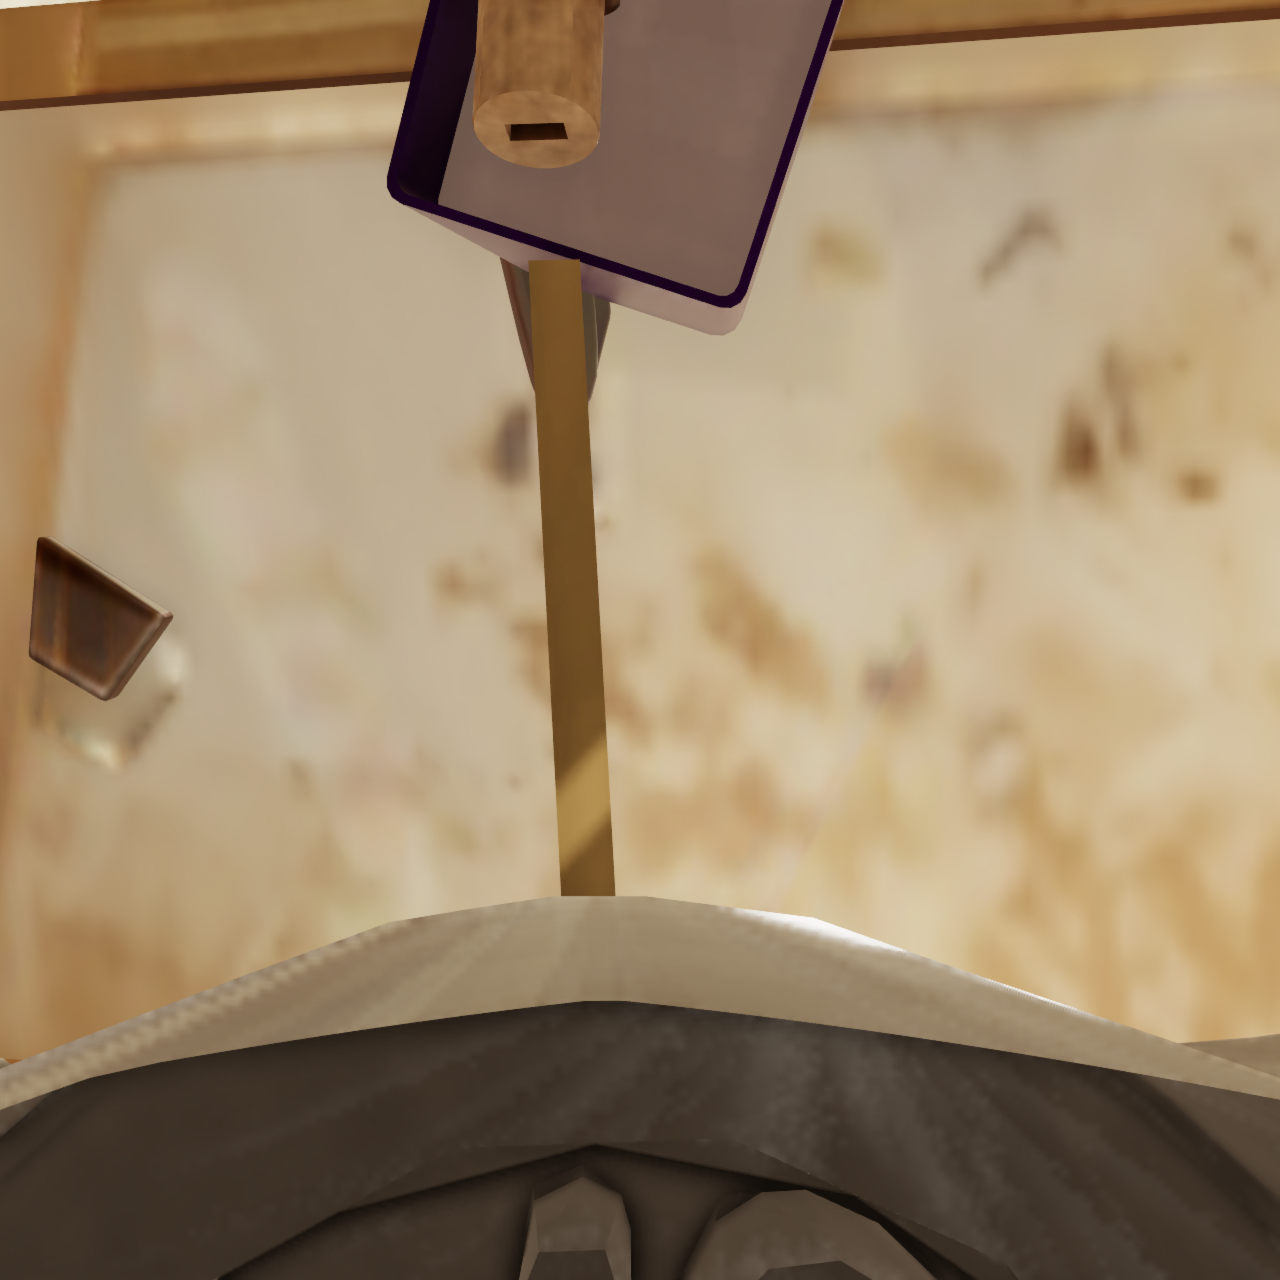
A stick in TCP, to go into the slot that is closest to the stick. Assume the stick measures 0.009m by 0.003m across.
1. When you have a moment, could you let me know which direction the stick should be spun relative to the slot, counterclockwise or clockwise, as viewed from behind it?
Counterclockwise
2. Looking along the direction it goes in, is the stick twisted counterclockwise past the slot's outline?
No.
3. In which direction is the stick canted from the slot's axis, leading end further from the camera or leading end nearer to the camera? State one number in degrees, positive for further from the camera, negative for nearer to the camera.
-1
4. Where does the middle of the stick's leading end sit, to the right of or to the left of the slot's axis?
Right
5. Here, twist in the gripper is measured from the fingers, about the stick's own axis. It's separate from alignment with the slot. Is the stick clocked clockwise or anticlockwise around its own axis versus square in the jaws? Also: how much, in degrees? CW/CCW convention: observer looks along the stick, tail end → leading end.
2° clockwise
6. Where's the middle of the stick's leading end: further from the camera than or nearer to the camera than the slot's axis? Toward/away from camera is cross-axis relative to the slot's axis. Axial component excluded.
Nearer
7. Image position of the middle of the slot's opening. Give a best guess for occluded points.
(536, 131)
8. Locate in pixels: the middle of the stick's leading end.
(554, 264)
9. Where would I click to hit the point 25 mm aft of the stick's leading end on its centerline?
(561, 402)
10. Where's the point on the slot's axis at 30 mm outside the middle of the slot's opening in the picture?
(529, 290)
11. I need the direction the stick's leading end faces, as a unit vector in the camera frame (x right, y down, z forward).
[-0.06, -0.99, 0.08]
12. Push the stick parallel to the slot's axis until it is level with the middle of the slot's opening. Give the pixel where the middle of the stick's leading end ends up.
(559, 125)
